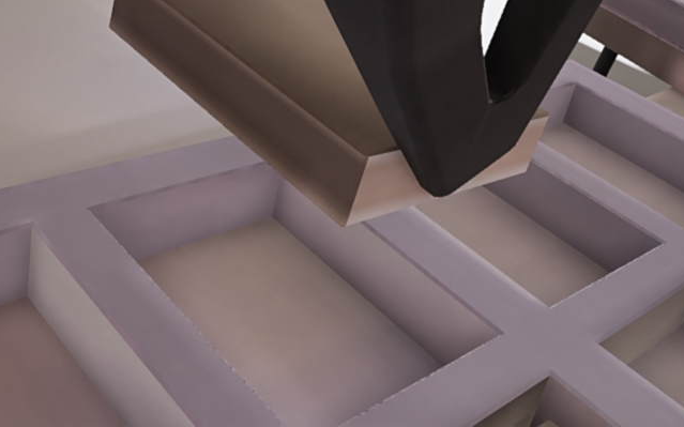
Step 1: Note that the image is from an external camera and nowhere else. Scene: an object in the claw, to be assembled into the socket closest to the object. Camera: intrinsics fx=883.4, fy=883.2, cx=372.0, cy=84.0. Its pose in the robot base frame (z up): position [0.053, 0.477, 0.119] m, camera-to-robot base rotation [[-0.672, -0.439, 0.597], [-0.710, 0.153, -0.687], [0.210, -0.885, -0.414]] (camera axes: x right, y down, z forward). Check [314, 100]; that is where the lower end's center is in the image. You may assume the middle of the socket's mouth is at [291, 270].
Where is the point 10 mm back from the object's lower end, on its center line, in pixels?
[333, 38]

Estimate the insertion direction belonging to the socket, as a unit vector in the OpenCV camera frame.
[-0.21, 0.89, 0.41]

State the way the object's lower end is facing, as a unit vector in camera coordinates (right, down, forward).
[-0.29, 0.88, 0.38]

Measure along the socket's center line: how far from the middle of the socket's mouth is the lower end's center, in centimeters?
3.15 cm

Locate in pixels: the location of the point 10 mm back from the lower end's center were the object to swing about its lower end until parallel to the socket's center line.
[327, 37]

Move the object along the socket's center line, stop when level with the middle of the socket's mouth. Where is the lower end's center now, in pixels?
[278, 274]

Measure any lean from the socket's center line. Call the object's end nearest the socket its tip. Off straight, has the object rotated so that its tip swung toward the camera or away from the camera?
Toward the camera

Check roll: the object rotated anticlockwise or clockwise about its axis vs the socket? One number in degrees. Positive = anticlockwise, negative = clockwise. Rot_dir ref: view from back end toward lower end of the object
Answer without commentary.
1

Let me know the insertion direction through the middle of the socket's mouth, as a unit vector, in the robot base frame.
[0.00, 0.00, -1.00]

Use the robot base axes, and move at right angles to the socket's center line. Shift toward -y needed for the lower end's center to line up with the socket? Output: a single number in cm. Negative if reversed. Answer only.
0.24

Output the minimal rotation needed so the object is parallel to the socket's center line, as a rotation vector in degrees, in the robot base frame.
[-4, 2, 0]

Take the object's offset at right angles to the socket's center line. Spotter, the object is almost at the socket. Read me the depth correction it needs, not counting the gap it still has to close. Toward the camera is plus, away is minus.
-1.5 mm

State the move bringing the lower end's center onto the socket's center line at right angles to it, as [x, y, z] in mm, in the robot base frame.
[-0.3, -2.4, 0.0]

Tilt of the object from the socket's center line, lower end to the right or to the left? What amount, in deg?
5 degrees left

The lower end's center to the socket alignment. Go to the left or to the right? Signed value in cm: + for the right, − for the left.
0.19

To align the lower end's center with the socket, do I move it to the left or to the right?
Right
